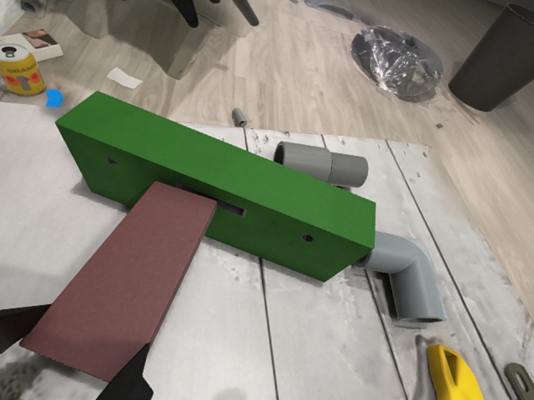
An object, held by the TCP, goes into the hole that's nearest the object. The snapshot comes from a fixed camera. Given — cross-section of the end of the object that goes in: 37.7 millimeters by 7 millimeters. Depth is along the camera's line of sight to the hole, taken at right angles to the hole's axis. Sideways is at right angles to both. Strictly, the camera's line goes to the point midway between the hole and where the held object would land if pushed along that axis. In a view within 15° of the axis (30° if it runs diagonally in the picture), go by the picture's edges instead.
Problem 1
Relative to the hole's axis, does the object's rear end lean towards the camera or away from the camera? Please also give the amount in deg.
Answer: towards, 1°

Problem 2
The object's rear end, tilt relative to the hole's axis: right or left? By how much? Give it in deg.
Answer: left, 1°

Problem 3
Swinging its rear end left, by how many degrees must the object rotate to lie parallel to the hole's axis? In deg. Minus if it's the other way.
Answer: -1

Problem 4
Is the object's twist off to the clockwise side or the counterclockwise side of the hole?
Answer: counterclockwise

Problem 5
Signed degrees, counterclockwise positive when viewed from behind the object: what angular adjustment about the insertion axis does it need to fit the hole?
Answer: -5

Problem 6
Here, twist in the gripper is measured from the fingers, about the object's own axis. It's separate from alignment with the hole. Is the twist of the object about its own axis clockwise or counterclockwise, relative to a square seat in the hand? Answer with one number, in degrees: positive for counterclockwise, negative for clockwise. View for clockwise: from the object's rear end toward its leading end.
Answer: +5
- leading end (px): (186, 194)
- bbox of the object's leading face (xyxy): [155, 179, 217, 208]
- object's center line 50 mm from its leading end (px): (132, 277)
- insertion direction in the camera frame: [0.28, -0.75, 0.60]
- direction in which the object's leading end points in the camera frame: [0.27, -0.74, 0.62]
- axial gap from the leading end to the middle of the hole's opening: 1.8 mm
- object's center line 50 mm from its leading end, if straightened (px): (133, 278)
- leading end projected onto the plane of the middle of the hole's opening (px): (188, 191)
